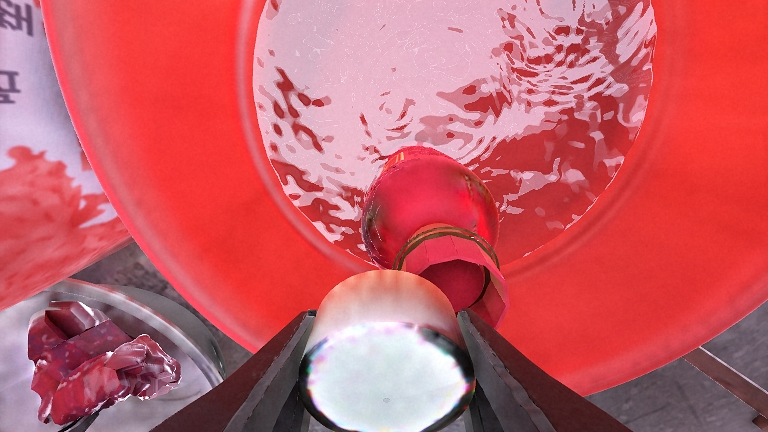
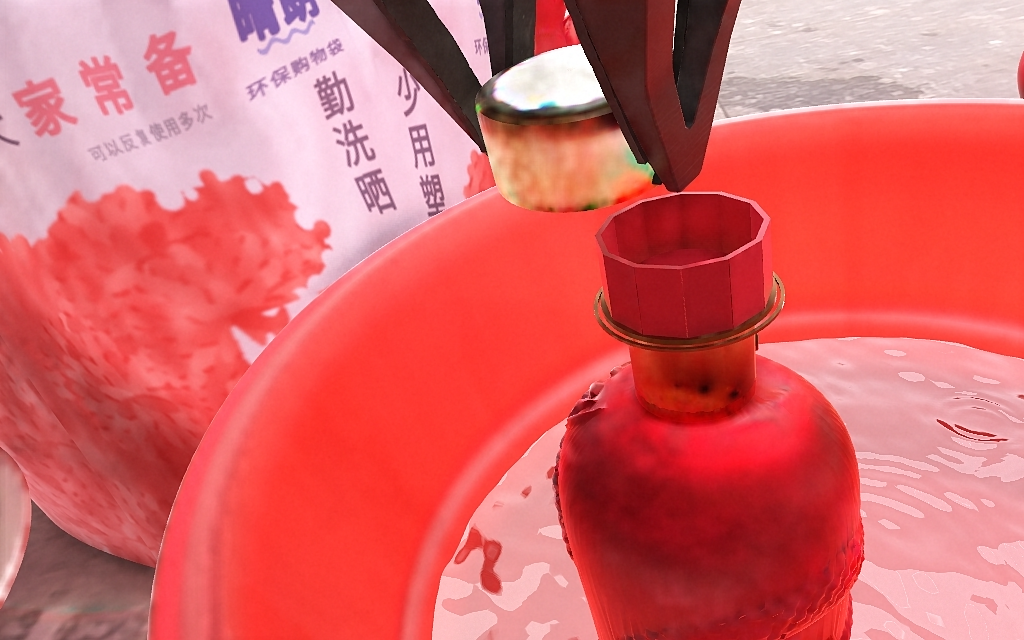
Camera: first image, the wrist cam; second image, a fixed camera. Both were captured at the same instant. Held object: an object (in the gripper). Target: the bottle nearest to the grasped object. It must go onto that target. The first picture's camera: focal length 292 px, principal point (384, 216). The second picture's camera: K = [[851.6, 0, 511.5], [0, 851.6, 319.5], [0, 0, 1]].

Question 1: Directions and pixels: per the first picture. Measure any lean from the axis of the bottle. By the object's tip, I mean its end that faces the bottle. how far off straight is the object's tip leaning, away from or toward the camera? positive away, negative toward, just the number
-5°

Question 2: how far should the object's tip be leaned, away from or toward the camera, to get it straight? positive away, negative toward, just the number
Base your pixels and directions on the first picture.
+5°

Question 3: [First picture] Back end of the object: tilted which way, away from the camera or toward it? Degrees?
Away from the camera, 5°

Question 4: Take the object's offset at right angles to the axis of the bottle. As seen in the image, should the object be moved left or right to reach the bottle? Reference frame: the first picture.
Right

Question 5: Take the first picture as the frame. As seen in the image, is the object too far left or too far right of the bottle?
Too far left

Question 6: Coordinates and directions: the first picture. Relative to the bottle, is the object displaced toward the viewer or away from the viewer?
Toward the viewer

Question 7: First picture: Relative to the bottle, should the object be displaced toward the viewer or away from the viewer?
Away from the viewer
